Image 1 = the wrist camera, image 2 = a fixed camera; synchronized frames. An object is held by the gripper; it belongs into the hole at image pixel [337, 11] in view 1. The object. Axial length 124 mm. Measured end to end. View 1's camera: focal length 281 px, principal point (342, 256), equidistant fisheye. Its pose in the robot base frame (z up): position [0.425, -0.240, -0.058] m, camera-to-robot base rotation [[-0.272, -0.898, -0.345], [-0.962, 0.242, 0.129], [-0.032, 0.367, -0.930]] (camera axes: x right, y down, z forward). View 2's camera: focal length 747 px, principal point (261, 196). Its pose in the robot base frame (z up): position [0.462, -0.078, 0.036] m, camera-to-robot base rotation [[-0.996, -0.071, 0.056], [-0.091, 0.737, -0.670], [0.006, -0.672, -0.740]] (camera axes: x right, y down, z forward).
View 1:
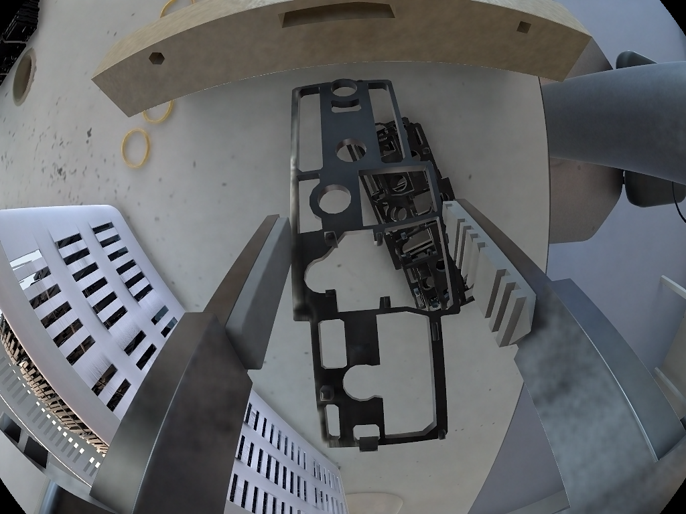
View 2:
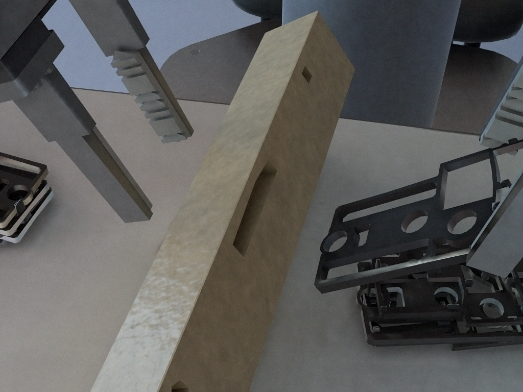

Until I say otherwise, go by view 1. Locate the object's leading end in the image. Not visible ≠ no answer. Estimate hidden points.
(341, 81)
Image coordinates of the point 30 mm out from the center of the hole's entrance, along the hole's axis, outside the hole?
(341, 54)
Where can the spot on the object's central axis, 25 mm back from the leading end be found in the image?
(346, 125)
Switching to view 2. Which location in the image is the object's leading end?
(322, 249)
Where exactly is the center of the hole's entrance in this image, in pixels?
(255, 204)
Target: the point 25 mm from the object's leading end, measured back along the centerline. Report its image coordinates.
(384, 233)
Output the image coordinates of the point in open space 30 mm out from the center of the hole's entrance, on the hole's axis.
(328, 185)
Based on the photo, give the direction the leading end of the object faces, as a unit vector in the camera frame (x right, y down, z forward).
[-0.78, 0.26, 0.57]
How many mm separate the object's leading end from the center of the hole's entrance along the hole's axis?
12.3 mm
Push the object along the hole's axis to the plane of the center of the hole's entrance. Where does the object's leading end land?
(294, 255)
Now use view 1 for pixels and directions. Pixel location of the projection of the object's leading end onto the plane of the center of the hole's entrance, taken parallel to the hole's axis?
(339, 64)
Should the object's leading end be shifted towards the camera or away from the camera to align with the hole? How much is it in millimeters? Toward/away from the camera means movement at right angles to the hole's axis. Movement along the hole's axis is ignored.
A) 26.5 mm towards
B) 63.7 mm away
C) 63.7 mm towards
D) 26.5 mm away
A
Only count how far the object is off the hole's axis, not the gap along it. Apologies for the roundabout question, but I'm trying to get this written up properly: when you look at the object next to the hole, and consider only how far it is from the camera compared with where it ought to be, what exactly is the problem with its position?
It's too far from the camera
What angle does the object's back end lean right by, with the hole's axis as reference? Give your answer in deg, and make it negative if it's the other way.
1.3
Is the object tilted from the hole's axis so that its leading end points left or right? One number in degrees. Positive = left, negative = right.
1.3
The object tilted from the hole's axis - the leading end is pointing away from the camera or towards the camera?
away
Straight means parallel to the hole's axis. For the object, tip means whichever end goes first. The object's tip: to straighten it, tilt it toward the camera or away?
Toward, by 2.1°.
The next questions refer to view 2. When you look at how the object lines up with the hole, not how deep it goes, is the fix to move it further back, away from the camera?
No
